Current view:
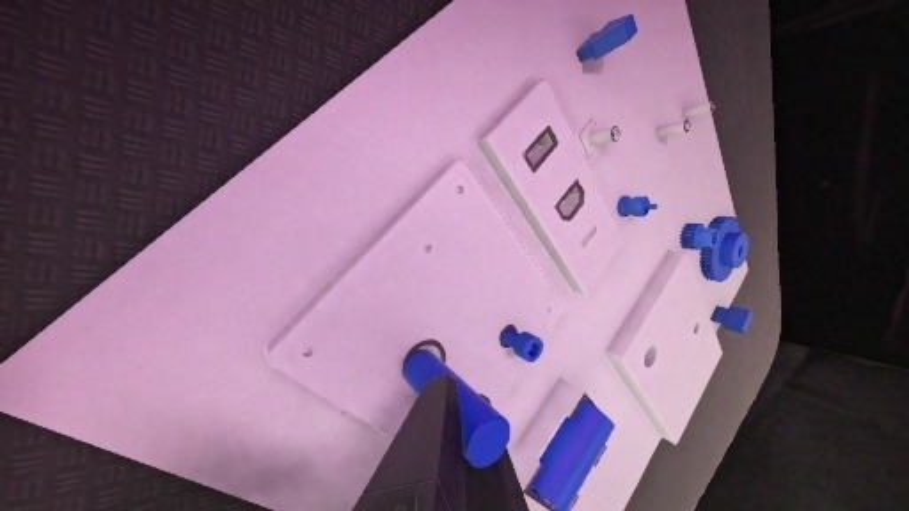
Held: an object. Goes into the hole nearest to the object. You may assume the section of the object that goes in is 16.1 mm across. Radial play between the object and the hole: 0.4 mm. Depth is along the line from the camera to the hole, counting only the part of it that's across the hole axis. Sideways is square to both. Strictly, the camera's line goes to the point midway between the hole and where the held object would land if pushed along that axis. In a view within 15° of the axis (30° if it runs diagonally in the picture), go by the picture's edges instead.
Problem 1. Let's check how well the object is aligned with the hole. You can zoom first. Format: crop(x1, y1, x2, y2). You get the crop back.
crop(340, 280, 520, 460)
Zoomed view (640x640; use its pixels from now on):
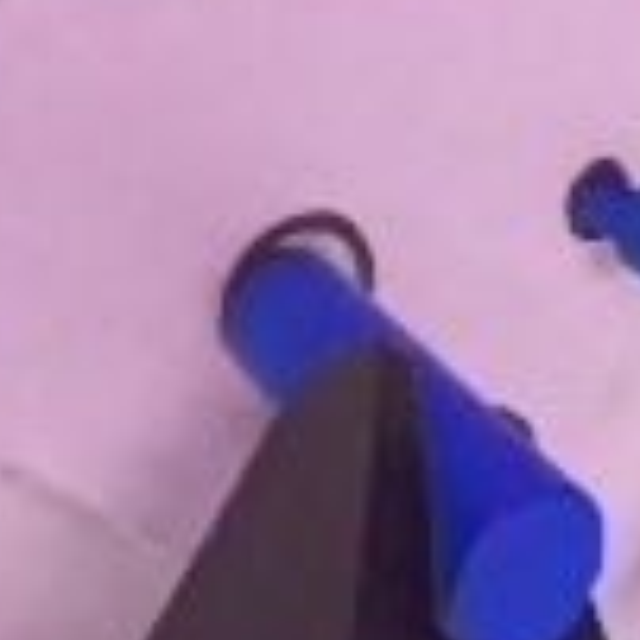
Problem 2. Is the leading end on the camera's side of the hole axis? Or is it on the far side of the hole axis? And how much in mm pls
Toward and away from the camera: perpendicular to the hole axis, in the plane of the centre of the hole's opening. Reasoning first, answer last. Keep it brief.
Leading end at (279, 307), hole at (300, 296)
Gap along the axis ≈ 6.2 mm
Pushed straight in, it lands at (258, 286)
Its miss has a component of 38.2 px towards the camera
Scale that way ≈ 6.49 px/mm
Offset = 38.2 / 6.49 = 5.9 mm
So: 5.9 mm to the camera's side
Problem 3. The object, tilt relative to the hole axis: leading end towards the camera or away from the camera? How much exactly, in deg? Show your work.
Leading end at (279, 307)
30 mm back along its center line: (409, 447)
If it were straight, that would be at (408, 440)
The difference has a component of 5.6 px away from the camera
At about 7.6 px/mm, that's 5.6 / 7.6 = 0.7 mm
Its tail end leans asin(0.7 / 30) = 1° that way, so its leading end points towards the camera
So: 1° towards
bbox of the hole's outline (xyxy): [238, 231, 359, 360]
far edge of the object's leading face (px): (316, 344)
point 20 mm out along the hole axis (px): (378, 371)
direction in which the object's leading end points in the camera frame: [-0.52, -0.16, 0.84]
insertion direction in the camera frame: [-0.51, -0.13, 0.85]
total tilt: 2°
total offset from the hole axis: 6.5 mm
